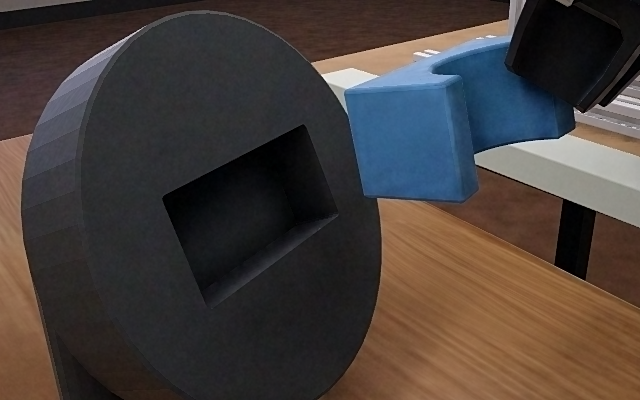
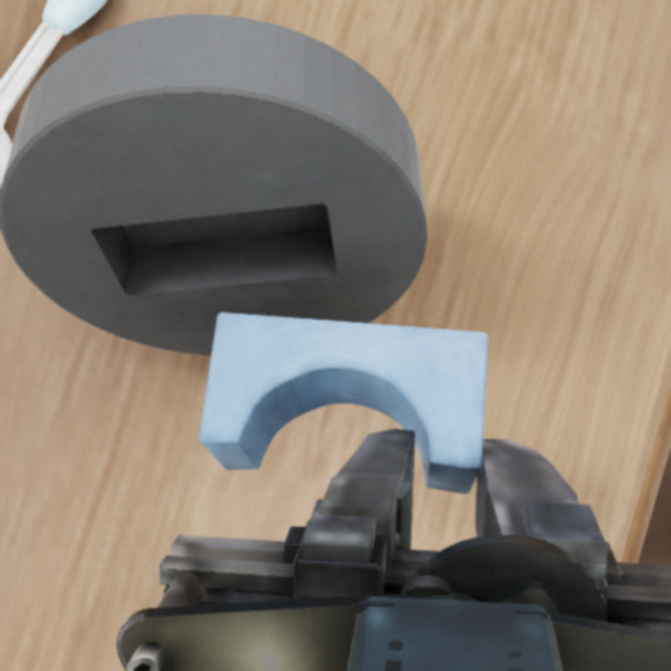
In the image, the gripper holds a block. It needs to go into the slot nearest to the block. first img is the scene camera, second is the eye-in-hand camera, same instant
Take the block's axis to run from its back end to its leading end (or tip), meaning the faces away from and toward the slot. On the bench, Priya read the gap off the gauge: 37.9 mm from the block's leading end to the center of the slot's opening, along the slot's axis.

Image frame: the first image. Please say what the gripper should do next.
Swing the block's back end 11° up in the image and 9° farther from the camera, pivoting on its leading end. Move the block 13.0 mm down in the image and 35.5 mm closer to the camera. Then slide it straight in.
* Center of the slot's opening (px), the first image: (261, 207)
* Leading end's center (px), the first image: (421, 112)
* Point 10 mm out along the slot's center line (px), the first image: (287, 200)
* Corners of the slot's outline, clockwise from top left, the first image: (157, 198), (304, 123), (341, 213), (209, 311)
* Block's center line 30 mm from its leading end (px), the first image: (514, 105)
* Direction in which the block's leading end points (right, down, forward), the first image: [-0.70, -0.03, 0.72]
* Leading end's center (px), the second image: (352, 343)
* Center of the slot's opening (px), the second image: (219, 253)
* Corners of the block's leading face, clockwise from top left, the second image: (211, 310), (489, 331), (482, 374), (240, 354)
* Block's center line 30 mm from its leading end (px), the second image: (336, 465)
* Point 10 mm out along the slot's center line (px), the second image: (217, 282)
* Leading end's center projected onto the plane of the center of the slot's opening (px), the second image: (347, 222)
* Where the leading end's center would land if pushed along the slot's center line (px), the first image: (322, 144)

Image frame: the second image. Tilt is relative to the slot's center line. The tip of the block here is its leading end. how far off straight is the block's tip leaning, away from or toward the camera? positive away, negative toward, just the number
-12°

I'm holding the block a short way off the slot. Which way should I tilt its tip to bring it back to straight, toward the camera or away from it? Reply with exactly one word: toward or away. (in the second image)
away

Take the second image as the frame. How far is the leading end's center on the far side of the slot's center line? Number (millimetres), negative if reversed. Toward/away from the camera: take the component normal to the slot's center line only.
-14.3

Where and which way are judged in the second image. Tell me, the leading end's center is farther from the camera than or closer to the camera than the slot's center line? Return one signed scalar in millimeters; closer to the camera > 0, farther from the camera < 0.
+14.3
